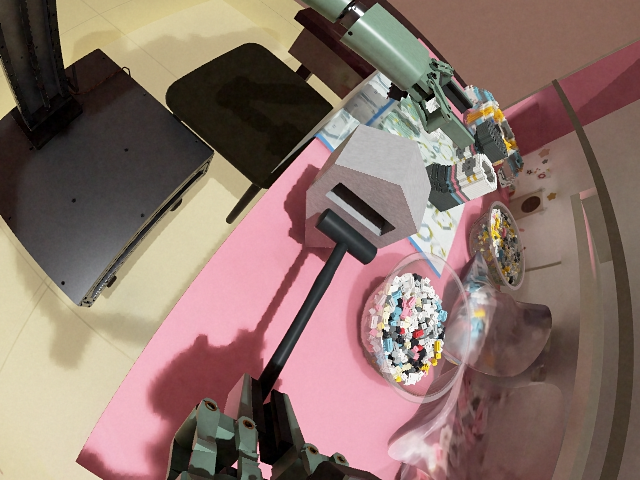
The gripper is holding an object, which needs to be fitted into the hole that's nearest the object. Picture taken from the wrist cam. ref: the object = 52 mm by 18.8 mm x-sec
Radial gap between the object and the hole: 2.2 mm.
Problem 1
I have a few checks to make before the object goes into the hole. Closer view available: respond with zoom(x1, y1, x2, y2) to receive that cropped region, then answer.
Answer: zoom(150, 120, 510, 480)
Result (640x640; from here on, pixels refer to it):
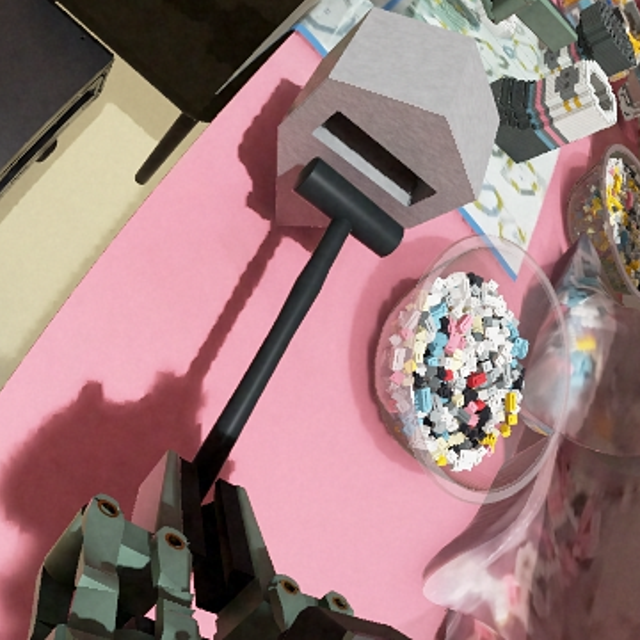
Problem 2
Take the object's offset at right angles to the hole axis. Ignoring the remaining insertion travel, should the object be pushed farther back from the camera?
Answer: No.
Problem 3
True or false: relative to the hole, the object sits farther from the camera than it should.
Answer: True
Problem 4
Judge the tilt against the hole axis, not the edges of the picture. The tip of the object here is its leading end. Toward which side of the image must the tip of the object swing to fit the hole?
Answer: Left
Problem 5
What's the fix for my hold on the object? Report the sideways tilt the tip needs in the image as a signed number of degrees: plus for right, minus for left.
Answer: -2°
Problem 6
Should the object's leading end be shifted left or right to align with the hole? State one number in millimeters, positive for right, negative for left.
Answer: 0.8
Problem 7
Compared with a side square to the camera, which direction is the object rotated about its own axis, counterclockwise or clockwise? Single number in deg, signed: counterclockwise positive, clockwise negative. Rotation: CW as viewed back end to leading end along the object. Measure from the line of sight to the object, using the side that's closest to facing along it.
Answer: -21
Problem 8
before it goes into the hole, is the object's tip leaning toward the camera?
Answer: yes
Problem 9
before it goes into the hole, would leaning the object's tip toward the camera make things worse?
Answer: yes
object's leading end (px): (358, 192)
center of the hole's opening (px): (375, 162)
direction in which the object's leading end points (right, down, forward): [0.46, -0.78, 0.42]
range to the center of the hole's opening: 22.2 cm
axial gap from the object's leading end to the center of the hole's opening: 6.7 mm
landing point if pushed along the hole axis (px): (363, 181)
